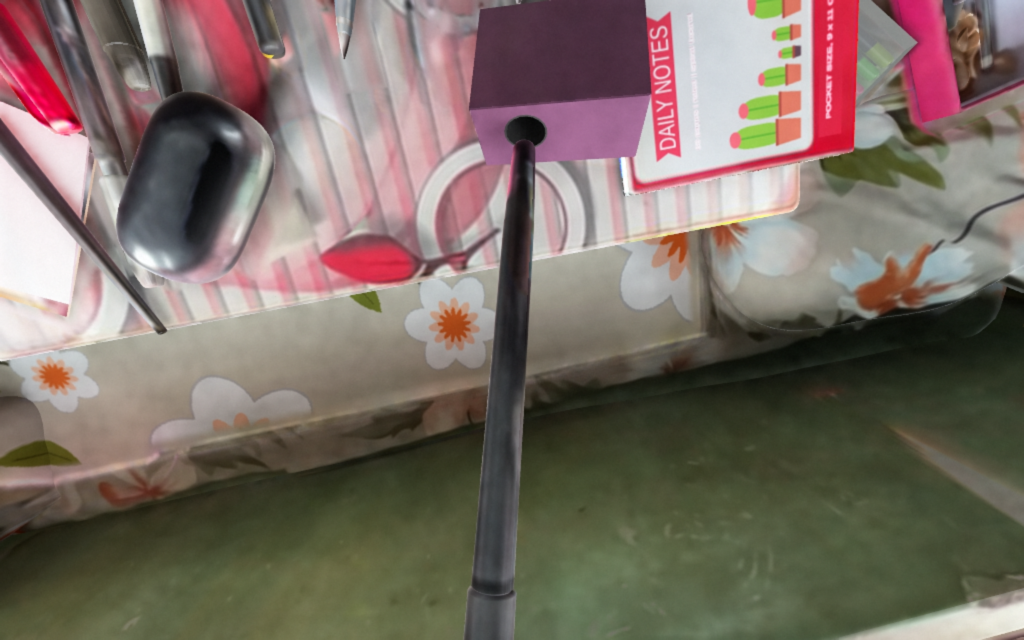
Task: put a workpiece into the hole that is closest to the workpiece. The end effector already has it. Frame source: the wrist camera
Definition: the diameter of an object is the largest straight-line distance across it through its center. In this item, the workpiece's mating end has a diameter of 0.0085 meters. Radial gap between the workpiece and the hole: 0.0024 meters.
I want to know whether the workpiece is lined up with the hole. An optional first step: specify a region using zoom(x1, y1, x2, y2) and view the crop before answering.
zoom(410, 40, 600, 230)
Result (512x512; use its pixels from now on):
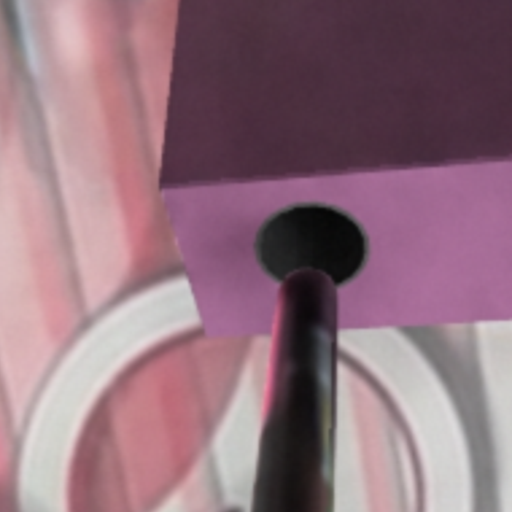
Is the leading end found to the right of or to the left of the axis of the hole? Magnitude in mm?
0 mm
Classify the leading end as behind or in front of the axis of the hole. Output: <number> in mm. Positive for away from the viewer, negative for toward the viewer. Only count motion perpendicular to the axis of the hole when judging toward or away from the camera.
-3
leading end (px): [308, 286]
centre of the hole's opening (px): [312, 249]
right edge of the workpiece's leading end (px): [338, 288]
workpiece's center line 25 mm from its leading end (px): [295, 461]
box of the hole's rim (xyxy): [258, 205, 365, 289]
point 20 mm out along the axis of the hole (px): [304, 385]
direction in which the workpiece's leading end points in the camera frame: [0.07, -0.94, 0.33]
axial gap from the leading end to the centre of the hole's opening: 8 mm
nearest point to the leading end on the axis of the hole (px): [309, 304]
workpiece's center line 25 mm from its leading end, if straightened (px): [298, 468]
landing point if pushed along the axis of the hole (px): [311, 230]
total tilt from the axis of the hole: 3 degrees
